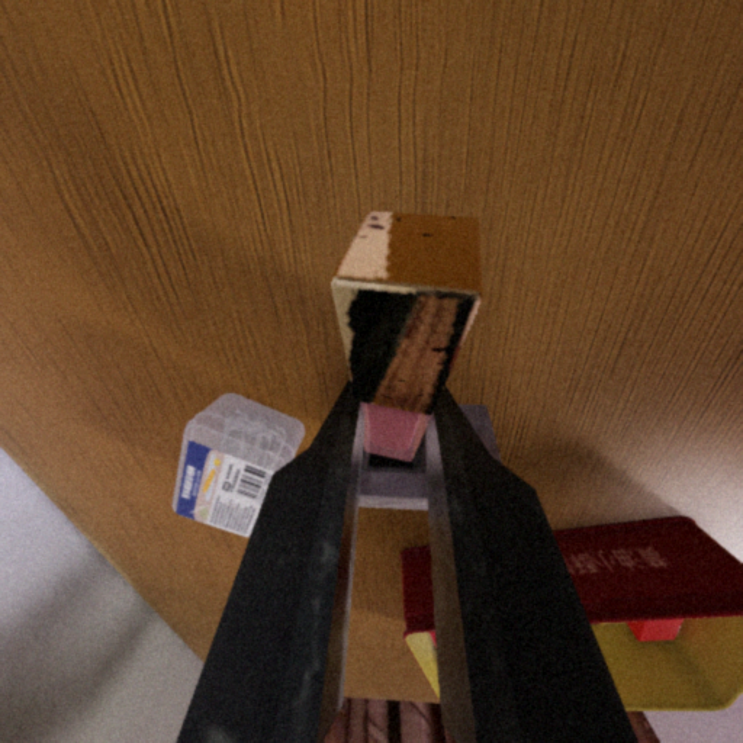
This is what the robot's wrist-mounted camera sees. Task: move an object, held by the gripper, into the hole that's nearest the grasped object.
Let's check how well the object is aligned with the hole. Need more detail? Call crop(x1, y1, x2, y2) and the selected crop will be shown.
crop(280, 300, 510, 530)
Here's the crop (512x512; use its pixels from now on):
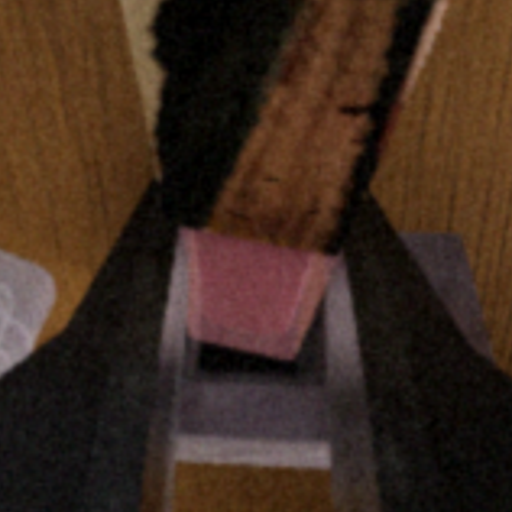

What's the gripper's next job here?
Twist the object 10° anticlockwise, as seen from its rear end. Then guide it straight in.

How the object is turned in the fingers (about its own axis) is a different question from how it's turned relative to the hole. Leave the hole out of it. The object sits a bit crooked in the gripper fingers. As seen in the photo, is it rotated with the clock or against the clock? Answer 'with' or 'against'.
with

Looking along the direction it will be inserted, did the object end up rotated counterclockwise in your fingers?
No

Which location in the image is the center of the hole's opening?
(251, 308)

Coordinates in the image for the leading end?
(250, 296)

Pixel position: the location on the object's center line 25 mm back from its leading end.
(256, 240)

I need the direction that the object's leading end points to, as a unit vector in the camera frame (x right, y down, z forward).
[0.03, 0.57, 0.82]

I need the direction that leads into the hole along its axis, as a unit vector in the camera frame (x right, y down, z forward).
[0.04, 0.59, 0.81]

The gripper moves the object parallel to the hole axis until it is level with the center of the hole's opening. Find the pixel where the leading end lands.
(249, 307)
